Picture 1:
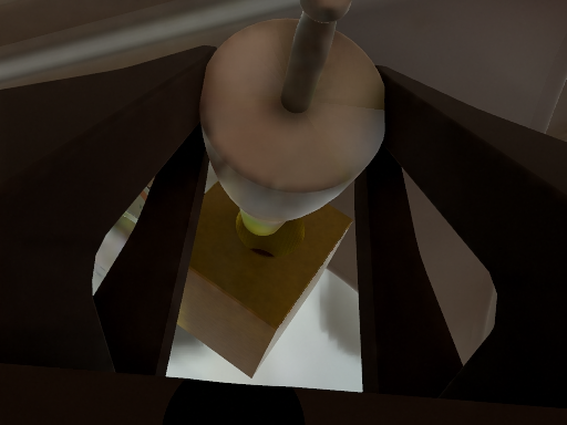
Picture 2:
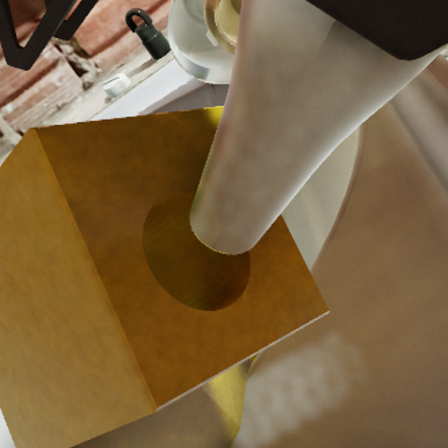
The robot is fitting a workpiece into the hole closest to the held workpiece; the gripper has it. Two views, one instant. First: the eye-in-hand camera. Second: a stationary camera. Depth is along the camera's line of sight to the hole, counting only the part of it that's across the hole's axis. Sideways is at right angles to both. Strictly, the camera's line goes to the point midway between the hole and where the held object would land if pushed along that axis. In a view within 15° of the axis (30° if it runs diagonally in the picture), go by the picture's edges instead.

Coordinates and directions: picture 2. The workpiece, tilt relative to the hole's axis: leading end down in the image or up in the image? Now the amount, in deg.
down, 18 degrees

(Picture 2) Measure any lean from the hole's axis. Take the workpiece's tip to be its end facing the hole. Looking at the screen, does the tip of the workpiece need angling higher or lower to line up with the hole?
Higher

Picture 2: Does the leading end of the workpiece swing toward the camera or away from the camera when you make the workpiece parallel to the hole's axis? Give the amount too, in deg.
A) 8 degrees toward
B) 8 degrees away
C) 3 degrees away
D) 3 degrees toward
D

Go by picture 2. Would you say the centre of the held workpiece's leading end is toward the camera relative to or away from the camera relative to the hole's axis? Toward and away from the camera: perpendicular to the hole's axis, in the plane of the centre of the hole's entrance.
away

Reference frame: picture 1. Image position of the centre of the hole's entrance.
[270, 226]

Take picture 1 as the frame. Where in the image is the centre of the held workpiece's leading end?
[262, 216]

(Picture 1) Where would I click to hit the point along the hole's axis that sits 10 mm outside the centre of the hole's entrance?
[276, 207]

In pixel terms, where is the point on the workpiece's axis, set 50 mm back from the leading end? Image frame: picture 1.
[281, 148]

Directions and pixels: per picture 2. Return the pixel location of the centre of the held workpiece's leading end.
[223, 226]

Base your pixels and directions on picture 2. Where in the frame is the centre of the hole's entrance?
[199, 249]

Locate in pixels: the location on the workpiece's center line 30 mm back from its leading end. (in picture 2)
[300, 85]

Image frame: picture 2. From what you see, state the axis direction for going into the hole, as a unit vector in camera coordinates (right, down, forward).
[-0.64, 0.43, 0.63]

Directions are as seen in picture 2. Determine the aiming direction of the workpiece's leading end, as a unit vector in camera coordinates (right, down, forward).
[-0.40, 0.65, 0.64]

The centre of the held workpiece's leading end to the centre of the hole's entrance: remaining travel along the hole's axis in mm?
4.5 mm

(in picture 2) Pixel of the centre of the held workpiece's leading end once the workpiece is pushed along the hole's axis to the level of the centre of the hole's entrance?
[208, 236]

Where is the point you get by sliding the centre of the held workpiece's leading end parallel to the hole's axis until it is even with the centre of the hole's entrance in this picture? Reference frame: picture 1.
[260, 224]

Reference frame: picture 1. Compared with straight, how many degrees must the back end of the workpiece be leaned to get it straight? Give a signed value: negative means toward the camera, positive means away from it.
+19°

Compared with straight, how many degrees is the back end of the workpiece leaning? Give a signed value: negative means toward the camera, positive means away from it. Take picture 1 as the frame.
-19°
